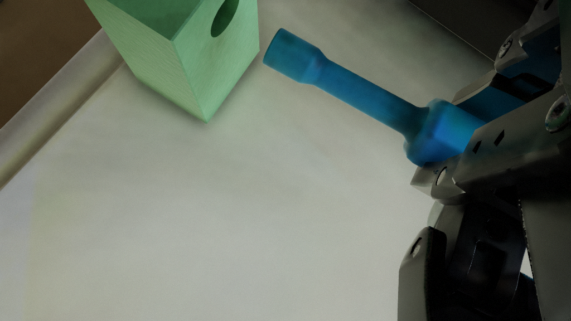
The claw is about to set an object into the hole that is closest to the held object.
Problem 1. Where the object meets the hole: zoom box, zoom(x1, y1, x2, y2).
zoom(170, 0, 410, 240)
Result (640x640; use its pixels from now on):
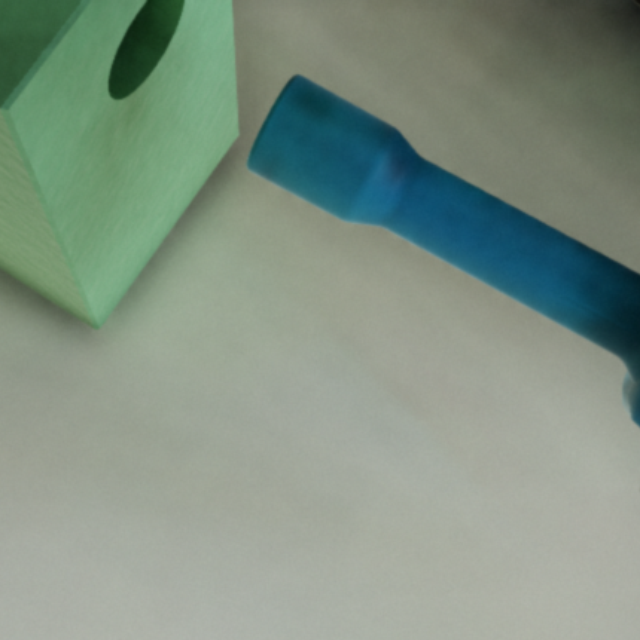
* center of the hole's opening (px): [147, 40]
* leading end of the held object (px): [269, 120]
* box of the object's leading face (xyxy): [244, 71, 295, 168]
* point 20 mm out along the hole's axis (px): [295, 133]
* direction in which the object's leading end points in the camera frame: [-0.88, -0.48, -0.02]
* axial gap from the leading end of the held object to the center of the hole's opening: 0.0164 m
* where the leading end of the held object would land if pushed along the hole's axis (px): [149, 45]

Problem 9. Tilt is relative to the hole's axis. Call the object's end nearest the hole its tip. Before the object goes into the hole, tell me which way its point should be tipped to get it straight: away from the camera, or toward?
Away

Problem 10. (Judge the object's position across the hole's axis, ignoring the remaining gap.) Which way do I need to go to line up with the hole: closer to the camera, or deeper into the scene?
Closer to the camera.

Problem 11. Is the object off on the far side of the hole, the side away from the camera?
Yes

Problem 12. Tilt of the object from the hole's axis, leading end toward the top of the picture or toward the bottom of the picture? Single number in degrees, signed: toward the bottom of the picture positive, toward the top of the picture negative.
+3
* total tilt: 8°
